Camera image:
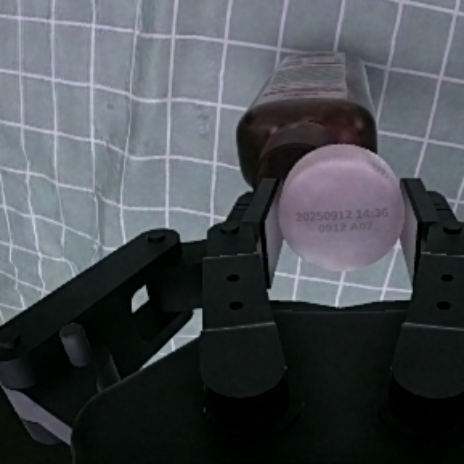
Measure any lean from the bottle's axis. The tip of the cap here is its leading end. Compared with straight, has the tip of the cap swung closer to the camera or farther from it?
farther
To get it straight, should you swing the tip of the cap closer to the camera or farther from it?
closer
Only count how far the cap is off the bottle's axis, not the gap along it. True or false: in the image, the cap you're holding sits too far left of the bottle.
False
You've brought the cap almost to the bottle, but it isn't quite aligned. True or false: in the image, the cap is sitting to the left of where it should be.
False
